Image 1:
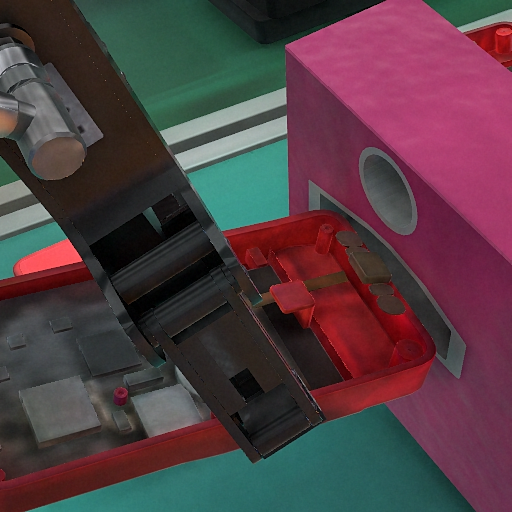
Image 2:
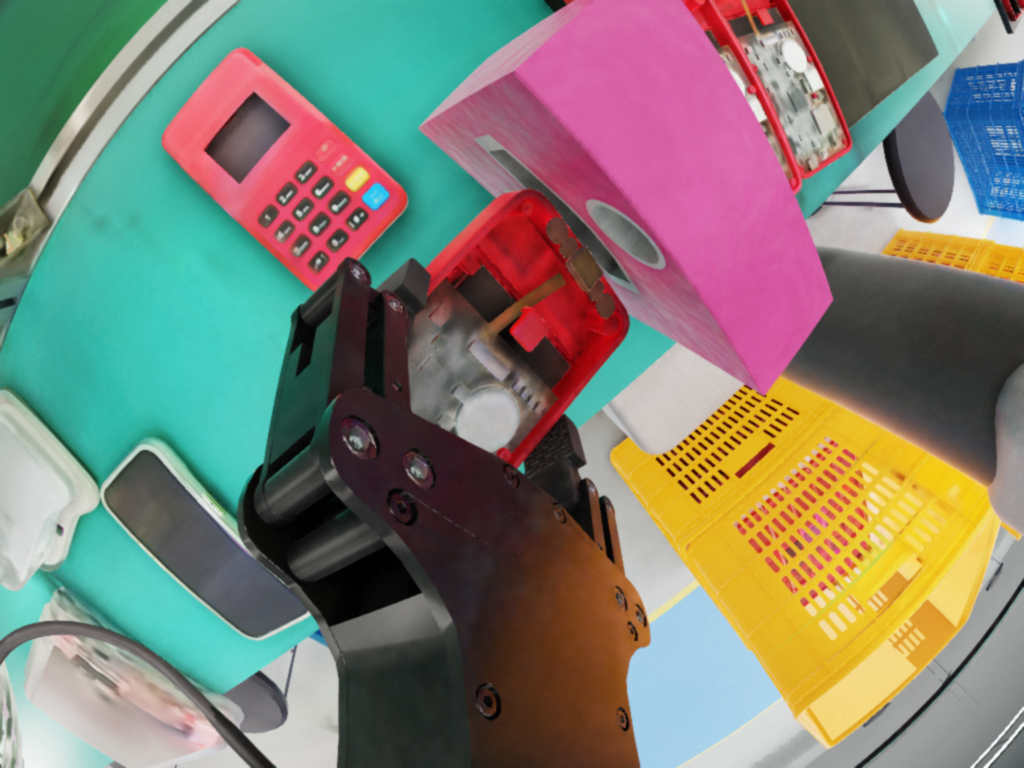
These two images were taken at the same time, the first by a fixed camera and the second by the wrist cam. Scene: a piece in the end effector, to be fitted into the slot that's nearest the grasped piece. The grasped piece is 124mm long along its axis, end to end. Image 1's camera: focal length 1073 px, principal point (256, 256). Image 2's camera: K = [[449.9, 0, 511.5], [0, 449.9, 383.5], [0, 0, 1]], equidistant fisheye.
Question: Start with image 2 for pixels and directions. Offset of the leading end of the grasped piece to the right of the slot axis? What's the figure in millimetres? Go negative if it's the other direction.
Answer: 11.1
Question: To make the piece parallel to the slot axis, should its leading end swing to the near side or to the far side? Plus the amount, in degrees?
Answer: 14° to the near side
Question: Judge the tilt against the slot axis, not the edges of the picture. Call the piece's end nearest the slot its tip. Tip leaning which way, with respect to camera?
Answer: Away from the camera.
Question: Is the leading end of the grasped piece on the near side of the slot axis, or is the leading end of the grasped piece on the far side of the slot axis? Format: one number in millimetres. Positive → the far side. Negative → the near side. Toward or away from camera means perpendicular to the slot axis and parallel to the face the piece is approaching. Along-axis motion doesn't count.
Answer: -0.3
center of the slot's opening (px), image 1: (381, 267)
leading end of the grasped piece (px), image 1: (385, 287)
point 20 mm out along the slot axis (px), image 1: (325, 297)
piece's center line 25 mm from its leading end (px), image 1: (307, 307)
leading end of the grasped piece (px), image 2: (582, 256)
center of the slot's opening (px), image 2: (568, 219)
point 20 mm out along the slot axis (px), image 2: (527, 266)
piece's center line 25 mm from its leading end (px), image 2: (532, 313)
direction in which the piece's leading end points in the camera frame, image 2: [0.64, -0.76, 0.12]
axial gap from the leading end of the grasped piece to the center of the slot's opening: 6.3 mm
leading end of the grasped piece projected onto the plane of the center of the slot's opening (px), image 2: (595, 242)
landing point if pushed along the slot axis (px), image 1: (402, 277)
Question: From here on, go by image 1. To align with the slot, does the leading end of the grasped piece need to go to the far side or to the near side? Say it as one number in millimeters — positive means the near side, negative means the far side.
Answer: -9.6
